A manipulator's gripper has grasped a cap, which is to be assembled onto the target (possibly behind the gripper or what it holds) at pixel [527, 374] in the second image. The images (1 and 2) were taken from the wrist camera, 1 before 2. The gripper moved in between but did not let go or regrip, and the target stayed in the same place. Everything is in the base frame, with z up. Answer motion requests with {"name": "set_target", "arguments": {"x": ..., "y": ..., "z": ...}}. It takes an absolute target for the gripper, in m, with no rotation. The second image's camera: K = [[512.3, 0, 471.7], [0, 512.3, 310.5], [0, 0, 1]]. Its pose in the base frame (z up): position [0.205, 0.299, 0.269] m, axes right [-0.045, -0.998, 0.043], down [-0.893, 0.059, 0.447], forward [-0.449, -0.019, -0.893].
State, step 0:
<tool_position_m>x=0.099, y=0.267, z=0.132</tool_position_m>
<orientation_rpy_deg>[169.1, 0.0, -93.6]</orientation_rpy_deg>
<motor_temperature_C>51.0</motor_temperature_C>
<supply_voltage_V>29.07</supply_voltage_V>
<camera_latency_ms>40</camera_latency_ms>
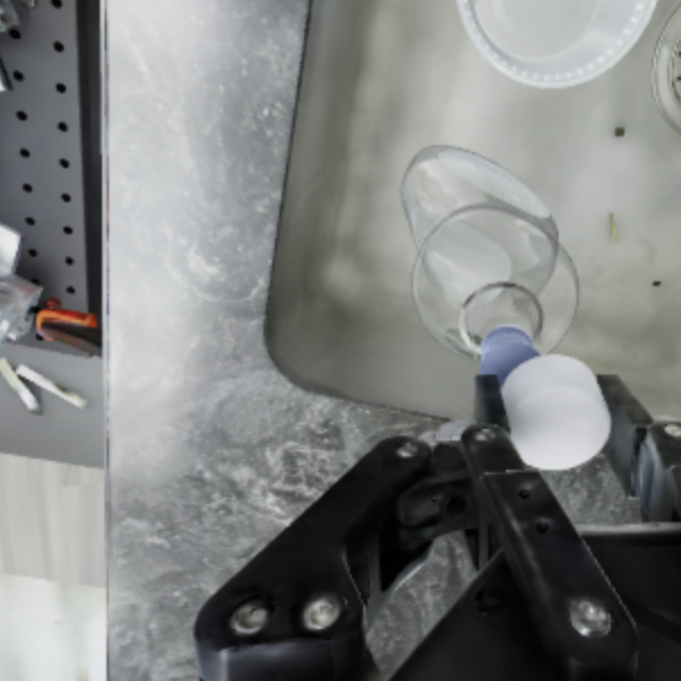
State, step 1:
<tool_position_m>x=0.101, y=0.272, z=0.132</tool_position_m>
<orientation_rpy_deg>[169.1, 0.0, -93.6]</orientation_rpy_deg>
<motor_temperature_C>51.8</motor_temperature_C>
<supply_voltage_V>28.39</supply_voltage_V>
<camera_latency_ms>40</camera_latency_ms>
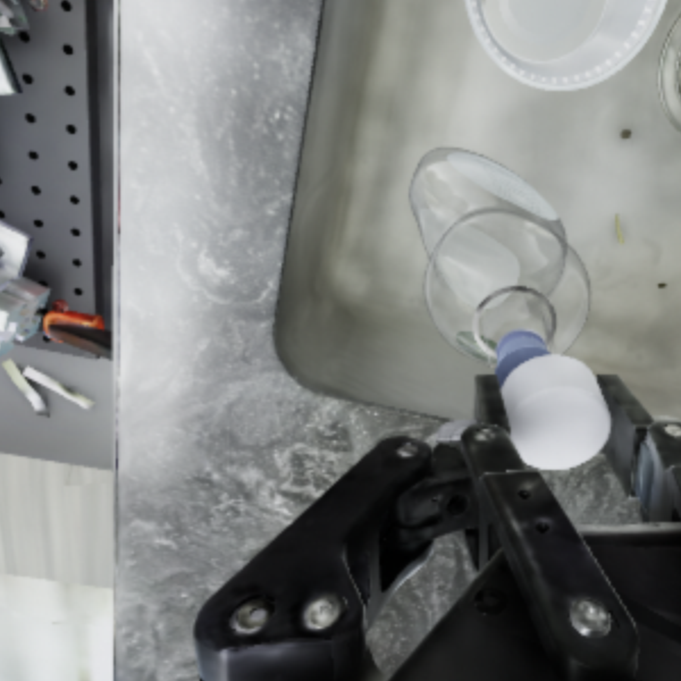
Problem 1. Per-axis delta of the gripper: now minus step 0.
x=0.002, y=0.005, z=0.000
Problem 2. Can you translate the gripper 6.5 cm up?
{"name": "set_target", "arguments": {"x": 0.101, "y": 0.272, "z": 0.197}}
